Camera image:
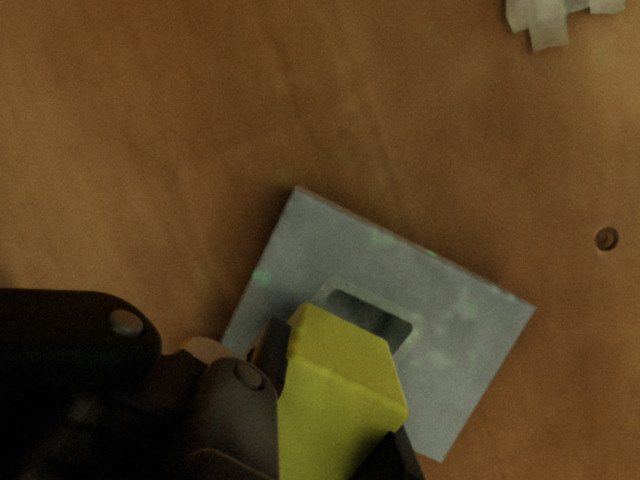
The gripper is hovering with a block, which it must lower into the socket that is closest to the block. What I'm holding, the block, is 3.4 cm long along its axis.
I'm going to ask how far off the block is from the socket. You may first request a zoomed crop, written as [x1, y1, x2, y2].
[190, 190, 480, 480]
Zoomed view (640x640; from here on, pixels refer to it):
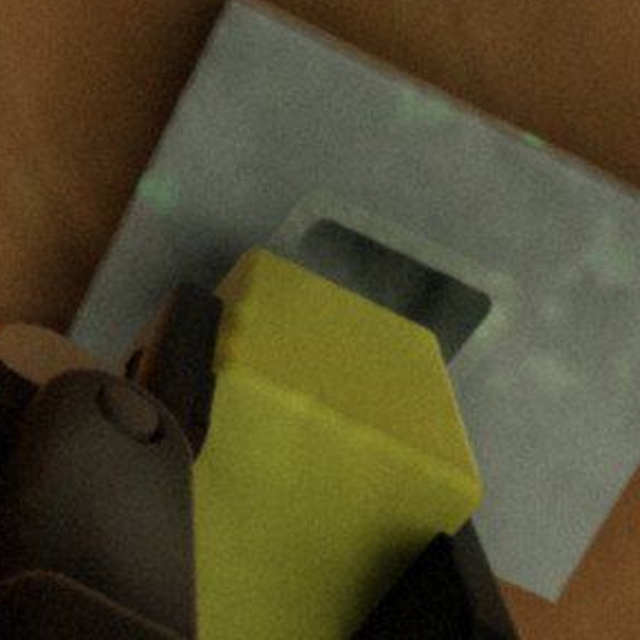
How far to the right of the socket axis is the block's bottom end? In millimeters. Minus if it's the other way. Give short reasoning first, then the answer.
Leading end at (282, 366), socket at (347, 336)
Gap along the axis ≈ 9.4 mm
Pushed straight in, it lands at (281, 336)
Its miss has a component of 64.7 px to the left
Scale that way ≈ 6.84 px/mm
Offset = 64.7 / 6.84 = 9.5 mm
Final answer: -9.5
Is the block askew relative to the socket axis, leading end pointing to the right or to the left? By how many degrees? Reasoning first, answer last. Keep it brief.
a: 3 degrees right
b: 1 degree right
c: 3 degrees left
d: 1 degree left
Leading end at (282, 366)
30 mm back along its center line: (270, 505)
If it were straight, that would be at (287, 507)
The difference has a component of 16.6 px to the left
At about 9.98 px/mm, that's 16.6 / 9.98 = 1.7 mm
Its back end leans asin(1.7 / 30) = 3° that way, so its leading end points to the right
Final answer: a
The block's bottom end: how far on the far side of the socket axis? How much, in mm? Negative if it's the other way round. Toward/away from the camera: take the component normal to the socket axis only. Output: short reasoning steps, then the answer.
Leading end at (282, 366), socket at (347, 336)
Gap along the axis ≈ 9.4 mm
Pushed straight in, it lands at (281, 336)
Its miss has a component of 7.7 px nearer to the camera
Scale that way ≈ 6.42 px/mm
Offset = 7.7 / 6.42 = 1.2 mm
Final answer: -1.2
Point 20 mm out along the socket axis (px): (361, 406)
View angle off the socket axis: 25 degrees
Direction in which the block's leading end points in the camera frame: [0.04, -0.17, 0.99]
